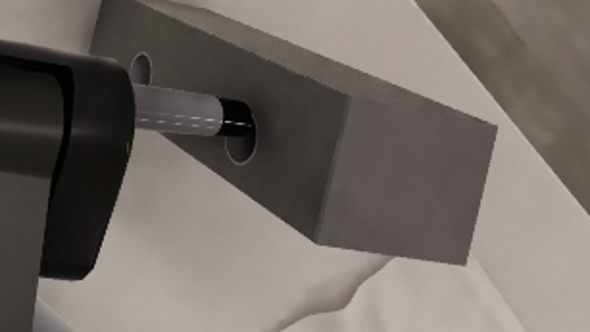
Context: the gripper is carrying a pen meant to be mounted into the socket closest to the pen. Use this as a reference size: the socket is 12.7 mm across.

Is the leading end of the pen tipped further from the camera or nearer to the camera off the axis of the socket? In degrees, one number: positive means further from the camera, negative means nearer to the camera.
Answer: +3
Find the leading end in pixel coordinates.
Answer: (242, 119)
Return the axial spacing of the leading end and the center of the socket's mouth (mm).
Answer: 1.4 mm
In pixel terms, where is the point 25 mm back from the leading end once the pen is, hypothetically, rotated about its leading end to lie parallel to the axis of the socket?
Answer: (155, 103)
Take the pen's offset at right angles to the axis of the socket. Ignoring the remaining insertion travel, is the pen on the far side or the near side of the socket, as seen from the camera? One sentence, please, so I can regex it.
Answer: It is on the near side.
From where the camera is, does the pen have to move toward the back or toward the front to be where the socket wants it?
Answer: back
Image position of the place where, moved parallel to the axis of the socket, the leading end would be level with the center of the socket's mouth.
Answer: (246, 120)
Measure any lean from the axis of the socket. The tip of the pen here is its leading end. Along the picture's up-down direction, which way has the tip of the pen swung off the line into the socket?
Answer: Upward
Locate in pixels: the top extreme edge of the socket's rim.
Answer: (243, 110)
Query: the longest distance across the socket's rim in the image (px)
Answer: 52 px
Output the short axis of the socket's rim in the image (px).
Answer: 30 px
